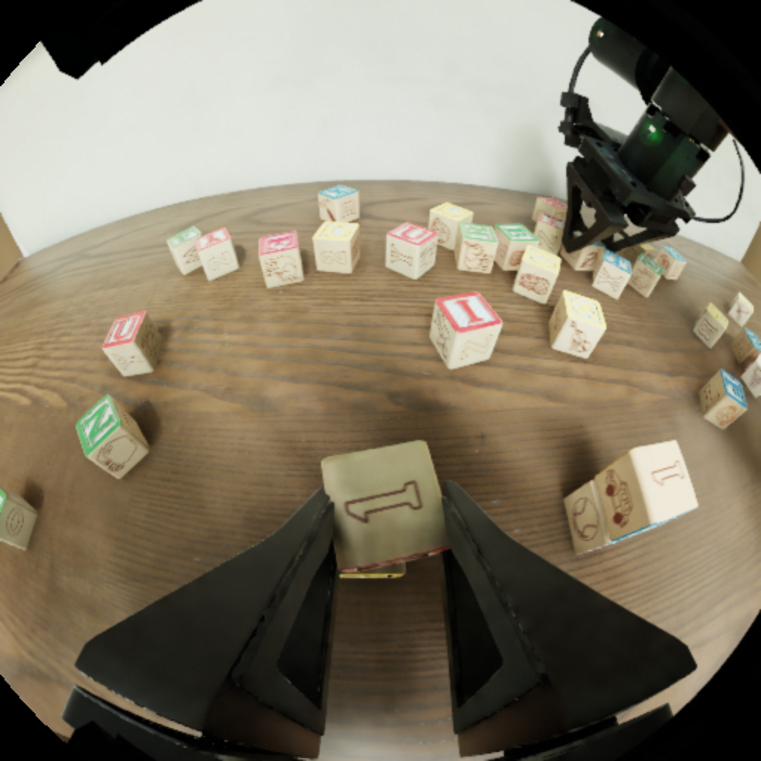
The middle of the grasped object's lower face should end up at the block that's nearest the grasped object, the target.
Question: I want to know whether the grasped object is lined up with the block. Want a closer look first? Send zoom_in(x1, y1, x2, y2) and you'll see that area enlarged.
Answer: zoom_in(300, 420, 500, 620)
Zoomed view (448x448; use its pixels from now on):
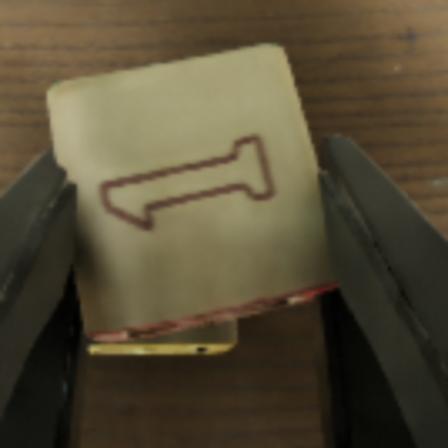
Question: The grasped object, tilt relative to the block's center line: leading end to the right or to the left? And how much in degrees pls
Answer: 0°
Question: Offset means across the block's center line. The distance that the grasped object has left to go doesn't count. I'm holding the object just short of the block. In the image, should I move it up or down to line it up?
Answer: down
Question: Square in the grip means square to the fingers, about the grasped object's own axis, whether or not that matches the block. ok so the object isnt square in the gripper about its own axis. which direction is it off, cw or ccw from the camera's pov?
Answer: ccw
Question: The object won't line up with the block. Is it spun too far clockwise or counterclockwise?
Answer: It's spun 10° too far counterclockwise.
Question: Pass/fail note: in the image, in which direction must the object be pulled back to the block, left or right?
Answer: Left
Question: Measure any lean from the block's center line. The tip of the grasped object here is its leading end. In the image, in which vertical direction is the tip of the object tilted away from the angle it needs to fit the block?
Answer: Up
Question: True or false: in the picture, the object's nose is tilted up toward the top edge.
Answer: True
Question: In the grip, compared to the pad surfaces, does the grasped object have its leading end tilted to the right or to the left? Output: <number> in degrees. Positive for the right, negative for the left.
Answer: -3
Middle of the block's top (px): (138, 253)
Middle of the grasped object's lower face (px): (186, 228)
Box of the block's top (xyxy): [45, 160, 235, 346]
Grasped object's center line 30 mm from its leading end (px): (193, 182)
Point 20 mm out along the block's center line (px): (132, 227)
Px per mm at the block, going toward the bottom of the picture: 6.0
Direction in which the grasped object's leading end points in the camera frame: [-0.02, 0.57, 0.82]
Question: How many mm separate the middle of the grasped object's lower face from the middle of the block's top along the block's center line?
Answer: Can't tell exactly from nearly end-on: about 1 to 14 mm. A look from the side would help.
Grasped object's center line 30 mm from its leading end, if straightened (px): (191, 173)
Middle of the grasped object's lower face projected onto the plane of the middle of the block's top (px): (185, 238)
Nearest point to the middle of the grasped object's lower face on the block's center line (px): (136, 243)
